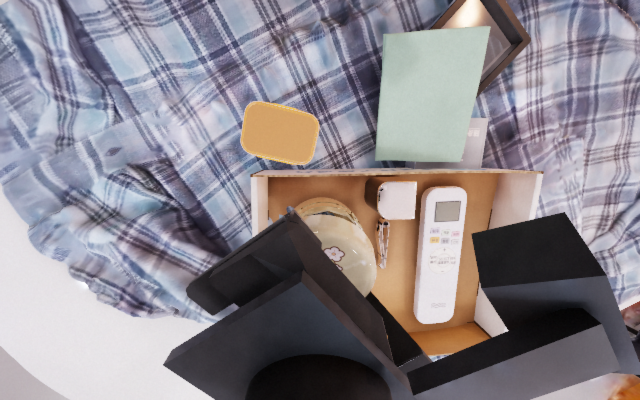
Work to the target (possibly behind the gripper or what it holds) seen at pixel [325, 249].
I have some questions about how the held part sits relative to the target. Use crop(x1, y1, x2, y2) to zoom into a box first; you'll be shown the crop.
crop(240, 150, 430, 340)
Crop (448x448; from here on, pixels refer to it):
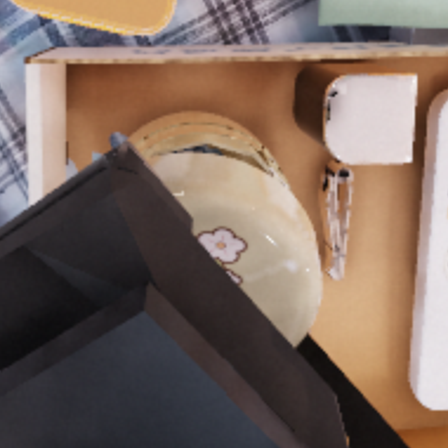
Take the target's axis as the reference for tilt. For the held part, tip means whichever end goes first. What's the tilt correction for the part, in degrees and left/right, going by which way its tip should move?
14° left
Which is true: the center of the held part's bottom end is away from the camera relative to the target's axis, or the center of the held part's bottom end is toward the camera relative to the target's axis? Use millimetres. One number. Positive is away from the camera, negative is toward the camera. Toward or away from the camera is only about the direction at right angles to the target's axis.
-3.1
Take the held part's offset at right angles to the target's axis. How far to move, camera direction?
3.1 mm away from the camera.
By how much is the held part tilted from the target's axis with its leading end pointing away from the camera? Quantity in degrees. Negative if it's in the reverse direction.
-12
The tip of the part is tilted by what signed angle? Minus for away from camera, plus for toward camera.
+12°
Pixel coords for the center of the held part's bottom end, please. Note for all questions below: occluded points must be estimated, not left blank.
x=196, y=254
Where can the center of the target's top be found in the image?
x=202, y=235
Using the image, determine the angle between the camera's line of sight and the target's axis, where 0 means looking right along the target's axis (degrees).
25°
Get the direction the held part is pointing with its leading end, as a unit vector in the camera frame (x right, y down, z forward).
[0.10, -0.45, 0.89]
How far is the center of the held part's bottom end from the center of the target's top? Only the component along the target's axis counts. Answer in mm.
18.9 mm
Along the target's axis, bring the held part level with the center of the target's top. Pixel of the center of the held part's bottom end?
x=190, y=230
